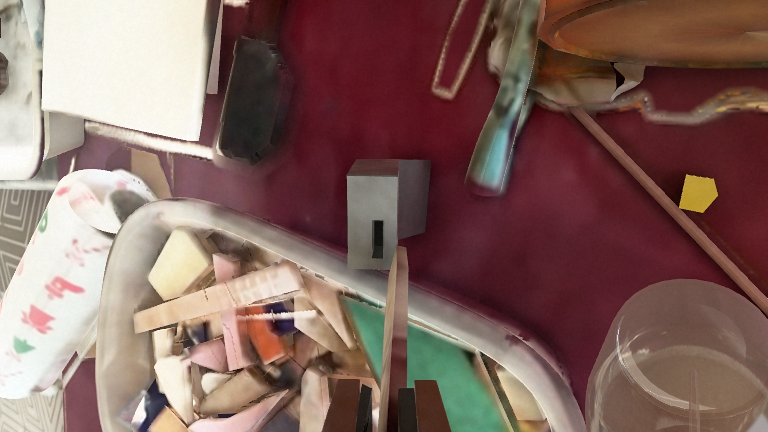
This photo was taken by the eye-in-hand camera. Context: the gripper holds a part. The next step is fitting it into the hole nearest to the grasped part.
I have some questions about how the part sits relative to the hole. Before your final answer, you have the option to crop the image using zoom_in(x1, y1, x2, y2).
zoom_in(310, 170, 480, 340)
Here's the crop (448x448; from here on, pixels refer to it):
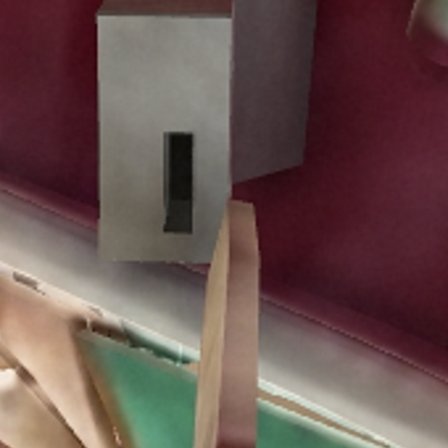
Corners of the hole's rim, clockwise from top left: (163, 132), (193, 132), (192, 233), (162, 232)
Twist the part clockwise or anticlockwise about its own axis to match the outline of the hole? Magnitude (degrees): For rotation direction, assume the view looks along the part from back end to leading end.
Anticlockwise, 13 degrees
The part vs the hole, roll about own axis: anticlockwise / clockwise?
Clockwise
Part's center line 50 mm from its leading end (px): (224, 412)
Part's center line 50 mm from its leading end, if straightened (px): (224, 406)
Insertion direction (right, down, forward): [0.04, -0.26, 0.97]
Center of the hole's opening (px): (178, 183)
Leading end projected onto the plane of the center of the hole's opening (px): (230, 225)
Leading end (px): (230, 241)
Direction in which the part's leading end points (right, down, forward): [0.04, -0.27, 0.96]
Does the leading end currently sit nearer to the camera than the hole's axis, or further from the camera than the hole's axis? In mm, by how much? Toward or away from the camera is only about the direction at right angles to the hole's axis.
Further, 5.6 mm
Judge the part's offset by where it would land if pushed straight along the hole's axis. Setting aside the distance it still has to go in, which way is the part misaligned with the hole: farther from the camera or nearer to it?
Farther
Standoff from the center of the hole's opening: 6.7 mm
